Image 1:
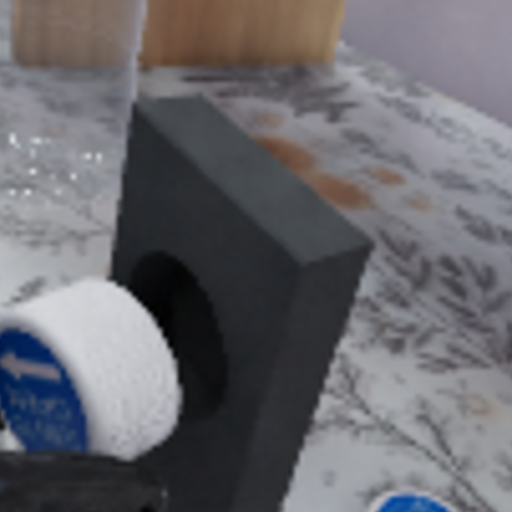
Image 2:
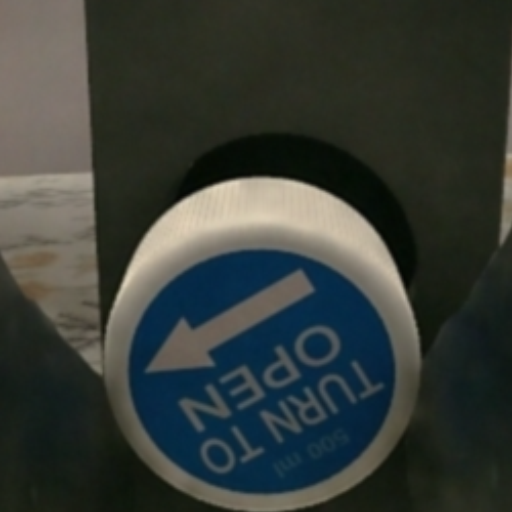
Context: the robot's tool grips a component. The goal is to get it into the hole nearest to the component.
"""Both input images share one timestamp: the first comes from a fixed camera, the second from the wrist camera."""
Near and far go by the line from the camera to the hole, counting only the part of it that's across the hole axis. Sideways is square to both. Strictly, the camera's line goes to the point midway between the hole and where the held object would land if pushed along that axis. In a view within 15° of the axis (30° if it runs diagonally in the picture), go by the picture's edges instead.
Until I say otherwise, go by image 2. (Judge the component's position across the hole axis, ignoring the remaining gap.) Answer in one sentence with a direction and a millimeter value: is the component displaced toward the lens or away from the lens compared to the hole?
It is displaced 1.8 mm away from the lens.
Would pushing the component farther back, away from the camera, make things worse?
Yes
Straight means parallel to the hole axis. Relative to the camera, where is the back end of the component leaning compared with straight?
Toward the camera
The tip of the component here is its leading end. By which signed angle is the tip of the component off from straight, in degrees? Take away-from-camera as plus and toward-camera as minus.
+5°
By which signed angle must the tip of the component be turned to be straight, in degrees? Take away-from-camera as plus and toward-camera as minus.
-5°
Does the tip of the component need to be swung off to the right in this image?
Yes.
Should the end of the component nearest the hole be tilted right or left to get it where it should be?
right
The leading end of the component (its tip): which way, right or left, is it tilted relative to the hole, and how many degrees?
Left, 9°
